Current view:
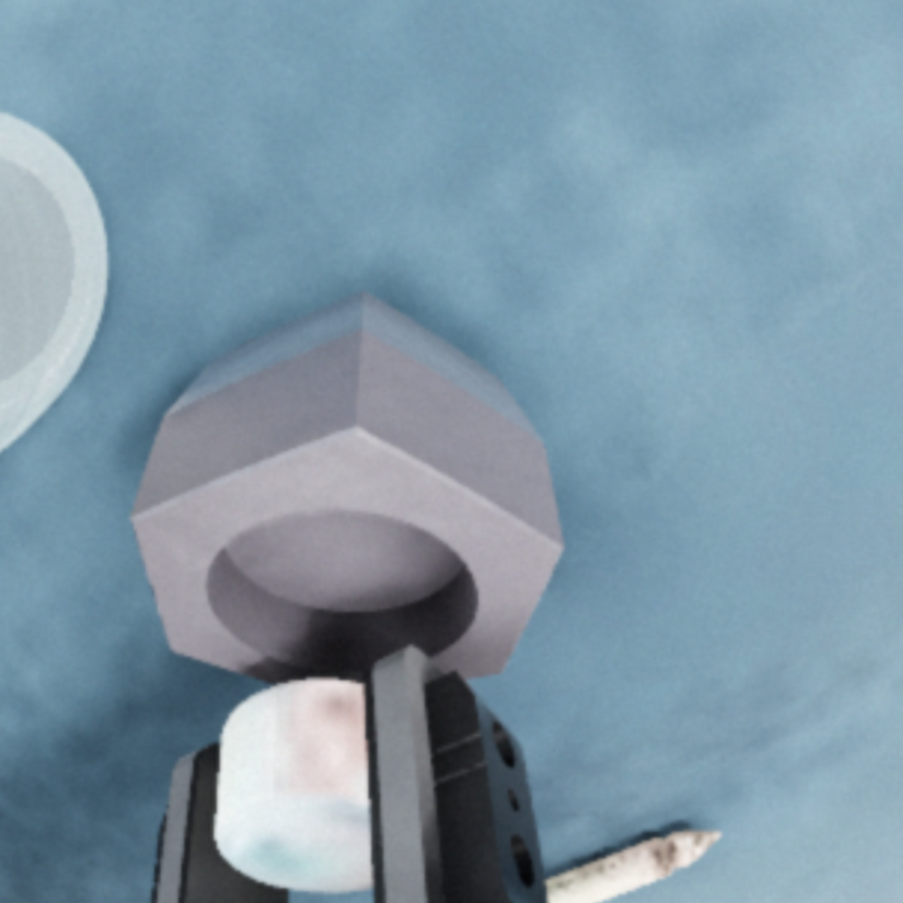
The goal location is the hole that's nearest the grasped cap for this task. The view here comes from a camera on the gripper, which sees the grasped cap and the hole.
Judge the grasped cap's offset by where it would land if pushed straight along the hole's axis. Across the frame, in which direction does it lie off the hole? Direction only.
left

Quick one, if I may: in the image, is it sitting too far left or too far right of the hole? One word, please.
left

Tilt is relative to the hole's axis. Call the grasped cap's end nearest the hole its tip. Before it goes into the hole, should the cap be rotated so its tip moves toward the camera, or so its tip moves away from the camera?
It should be rotated so its tip moves toward the camera.

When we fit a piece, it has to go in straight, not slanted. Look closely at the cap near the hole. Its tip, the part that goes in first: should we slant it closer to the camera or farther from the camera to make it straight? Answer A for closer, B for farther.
A

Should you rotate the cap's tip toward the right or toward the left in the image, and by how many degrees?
Toward the right, 2°

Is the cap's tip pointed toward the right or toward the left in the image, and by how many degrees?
Toward the left, 2°

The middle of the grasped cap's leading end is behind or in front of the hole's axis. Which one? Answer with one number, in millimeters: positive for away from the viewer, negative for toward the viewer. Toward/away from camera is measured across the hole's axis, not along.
+23.9

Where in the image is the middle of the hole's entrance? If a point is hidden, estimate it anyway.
[341, 603]

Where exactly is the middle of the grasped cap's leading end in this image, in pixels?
[325, 740]

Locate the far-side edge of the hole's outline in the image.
[336, 672]

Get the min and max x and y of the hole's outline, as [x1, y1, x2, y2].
[206, 509, 478, 672]

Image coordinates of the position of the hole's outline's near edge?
[349, 509]

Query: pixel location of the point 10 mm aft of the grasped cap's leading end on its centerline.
[323, 795]

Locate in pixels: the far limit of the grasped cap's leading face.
[322, 791]

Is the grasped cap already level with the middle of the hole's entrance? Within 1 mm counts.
No

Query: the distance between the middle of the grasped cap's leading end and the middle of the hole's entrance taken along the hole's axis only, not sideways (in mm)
8.9

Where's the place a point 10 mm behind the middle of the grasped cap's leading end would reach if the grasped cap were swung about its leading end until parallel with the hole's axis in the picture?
[321, 800]

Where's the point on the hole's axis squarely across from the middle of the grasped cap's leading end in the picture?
[338, 661]

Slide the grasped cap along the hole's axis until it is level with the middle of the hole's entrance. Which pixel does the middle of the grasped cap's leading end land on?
[328, 690]
